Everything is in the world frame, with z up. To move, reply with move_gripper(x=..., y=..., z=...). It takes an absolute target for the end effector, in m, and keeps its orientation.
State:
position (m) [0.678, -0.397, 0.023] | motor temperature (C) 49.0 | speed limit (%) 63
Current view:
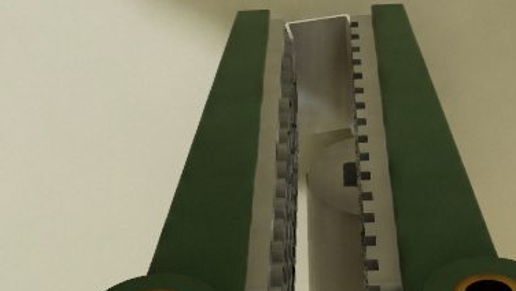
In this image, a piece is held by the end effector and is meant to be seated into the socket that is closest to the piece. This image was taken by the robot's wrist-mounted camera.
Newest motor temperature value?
49.0 C

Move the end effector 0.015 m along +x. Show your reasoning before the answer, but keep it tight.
Now at [0.678, -0.397, 0.023]
Move by [0.015, 0.000, 0.000]
x: 0.678 + 0.015 = 0.693
y: -0.397 + 0.000 = -0.397
z: 0.023 + 0.000 = 0.023
Answer: move_gripper(x=0.693, y=-0.397, z=0.023)
